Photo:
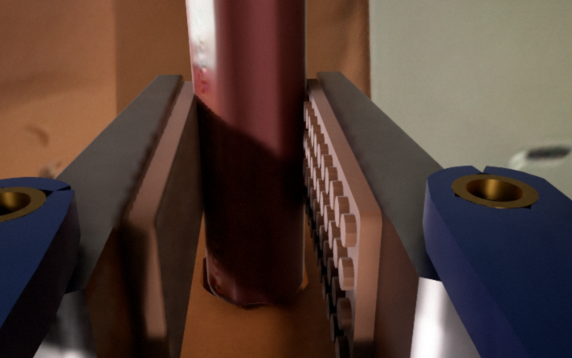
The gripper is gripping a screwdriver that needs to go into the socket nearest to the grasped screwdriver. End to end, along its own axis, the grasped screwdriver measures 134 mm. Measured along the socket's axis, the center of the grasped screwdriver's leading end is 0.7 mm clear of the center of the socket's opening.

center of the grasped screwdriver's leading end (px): [257, 282]
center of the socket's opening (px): [255, 270]
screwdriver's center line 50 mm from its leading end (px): [248, 7]
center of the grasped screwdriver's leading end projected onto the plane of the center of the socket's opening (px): [257, 285]
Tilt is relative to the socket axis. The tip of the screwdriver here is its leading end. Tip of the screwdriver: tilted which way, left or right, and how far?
4° to the right
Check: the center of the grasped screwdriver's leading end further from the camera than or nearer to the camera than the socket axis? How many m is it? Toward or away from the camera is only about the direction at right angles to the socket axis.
nearer, 0.0053 m
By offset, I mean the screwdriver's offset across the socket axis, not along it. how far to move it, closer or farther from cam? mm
farther, 5.3 mm
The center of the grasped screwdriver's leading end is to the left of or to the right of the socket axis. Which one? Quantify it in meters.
right, 0.0005 m
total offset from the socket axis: 0.0054 m
